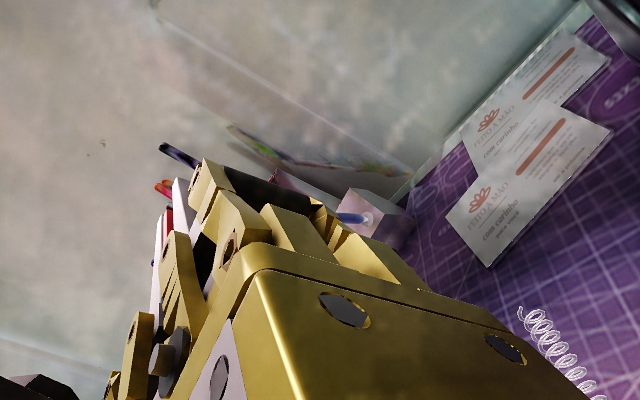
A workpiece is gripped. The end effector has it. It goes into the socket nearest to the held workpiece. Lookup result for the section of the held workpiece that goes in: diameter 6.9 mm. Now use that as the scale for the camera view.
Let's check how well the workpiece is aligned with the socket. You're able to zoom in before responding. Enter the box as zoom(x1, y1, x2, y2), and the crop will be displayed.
zoom(320, 190, 420, 290)
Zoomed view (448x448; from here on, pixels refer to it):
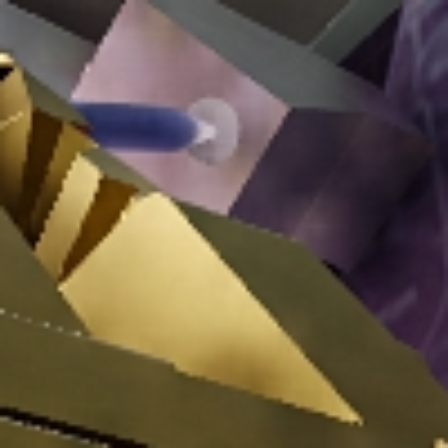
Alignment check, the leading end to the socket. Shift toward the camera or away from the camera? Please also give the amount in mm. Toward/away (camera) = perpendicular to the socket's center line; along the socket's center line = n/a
2 mm away
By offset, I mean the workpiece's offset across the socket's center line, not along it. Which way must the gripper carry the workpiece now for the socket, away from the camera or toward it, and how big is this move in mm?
Away from the camera, 2 mm.
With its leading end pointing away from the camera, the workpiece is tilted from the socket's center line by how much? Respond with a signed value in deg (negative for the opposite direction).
4
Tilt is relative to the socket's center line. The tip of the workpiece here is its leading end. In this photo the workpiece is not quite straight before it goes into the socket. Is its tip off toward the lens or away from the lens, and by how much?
Away from the lens, 4°
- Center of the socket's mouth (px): (210, 130)
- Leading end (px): (212, 131)
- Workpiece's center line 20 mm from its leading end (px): (152, 129)
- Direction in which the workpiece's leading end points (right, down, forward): [0.53, 0.06, 0.85]
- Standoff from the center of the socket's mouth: 2 mm
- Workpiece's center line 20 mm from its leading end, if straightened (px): (143, 129)
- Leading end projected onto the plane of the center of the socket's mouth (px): (218, 131)
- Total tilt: 4°
